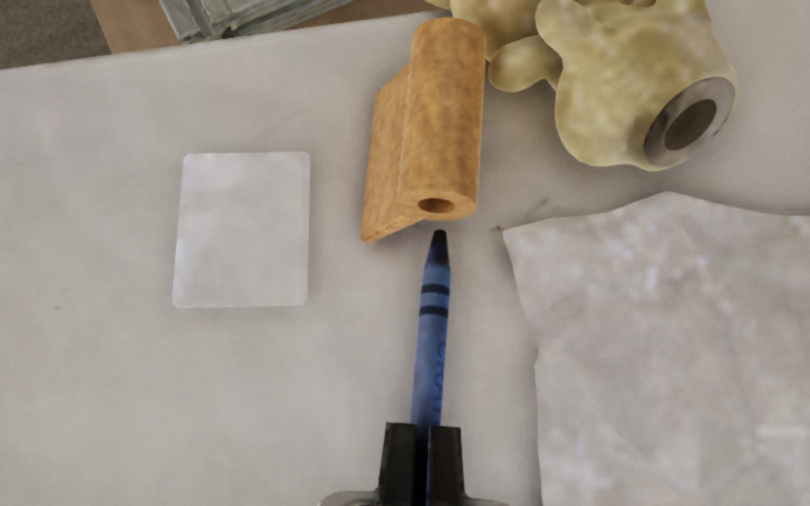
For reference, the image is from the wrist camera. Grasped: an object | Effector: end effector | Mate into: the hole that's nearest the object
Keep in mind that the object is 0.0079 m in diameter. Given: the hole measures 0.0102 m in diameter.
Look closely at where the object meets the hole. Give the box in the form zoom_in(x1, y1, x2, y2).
zoom_in(360, 140, 560, 340)
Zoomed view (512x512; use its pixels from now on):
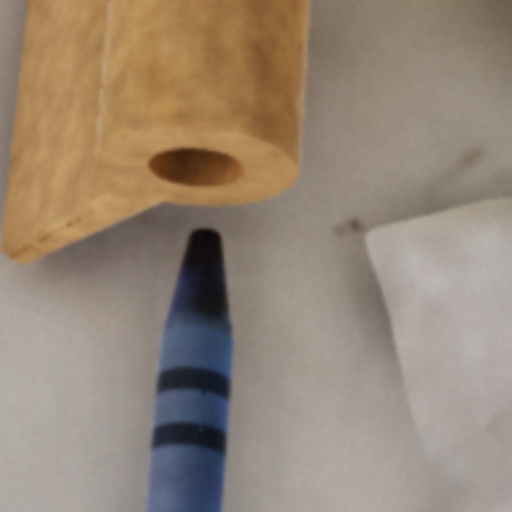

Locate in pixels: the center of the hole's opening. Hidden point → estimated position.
[196, 167]

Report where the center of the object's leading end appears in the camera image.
[205, 233]

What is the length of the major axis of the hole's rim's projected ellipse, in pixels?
97

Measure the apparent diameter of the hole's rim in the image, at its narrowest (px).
38

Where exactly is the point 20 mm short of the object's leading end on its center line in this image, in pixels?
[191, 406]

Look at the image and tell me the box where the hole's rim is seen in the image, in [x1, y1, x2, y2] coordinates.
[148, 148, 245, 186]

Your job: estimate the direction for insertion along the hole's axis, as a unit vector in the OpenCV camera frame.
[0.08, -0.94, 0.33]

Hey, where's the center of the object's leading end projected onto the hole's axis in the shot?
[194, 203]

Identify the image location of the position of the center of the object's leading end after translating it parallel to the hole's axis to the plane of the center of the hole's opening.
[208, 198]

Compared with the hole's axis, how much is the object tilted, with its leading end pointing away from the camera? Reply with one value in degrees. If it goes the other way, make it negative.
4

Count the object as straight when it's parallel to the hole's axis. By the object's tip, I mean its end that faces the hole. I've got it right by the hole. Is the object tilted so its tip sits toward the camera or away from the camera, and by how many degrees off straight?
Tip away from the camera, 4°

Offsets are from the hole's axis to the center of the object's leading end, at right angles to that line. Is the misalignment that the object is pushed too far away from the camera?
Yes
